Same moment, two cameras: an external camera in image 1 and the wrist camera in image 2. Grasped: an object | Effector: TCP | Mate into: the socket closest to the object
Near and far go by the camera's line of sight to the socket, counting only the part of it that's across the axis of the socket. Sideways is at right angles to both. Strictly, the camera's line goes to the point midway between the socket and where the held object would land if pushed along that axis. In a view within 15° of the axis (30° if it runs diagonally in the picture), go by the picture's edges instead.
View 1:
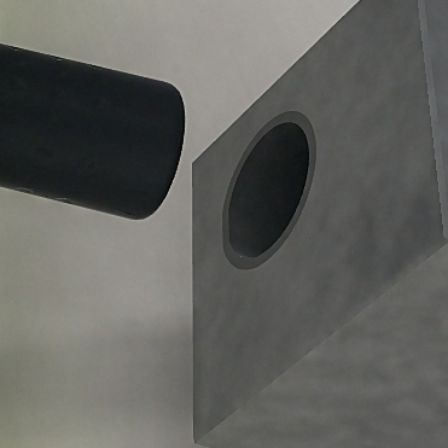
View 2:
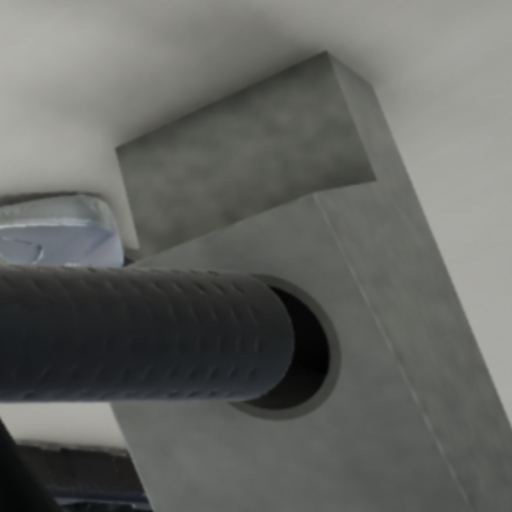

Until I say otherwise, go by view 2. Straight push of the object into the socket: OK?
No. Swing the object's rear end 10° toward the bottom of the picture, pivoting on its leading end. Move the object 3.8 mm toward the bottom of the picture and 3.2 mm away from the viewer. Then push it straight in.
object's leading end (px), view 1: [162, 154]
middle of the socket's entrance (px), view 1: [267, 190]
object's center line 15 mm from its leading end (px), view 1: [71, 131]
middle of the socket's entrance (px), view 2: [263, 346]
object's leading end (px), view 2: [233, 334]
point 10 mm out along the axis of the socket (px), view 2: [244, 355]
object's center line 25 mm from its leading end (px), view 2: [164, 333]
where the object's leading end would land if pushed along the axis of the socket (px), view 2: [267, 321]
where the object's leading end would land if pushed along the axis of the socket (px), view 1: [252, 189]
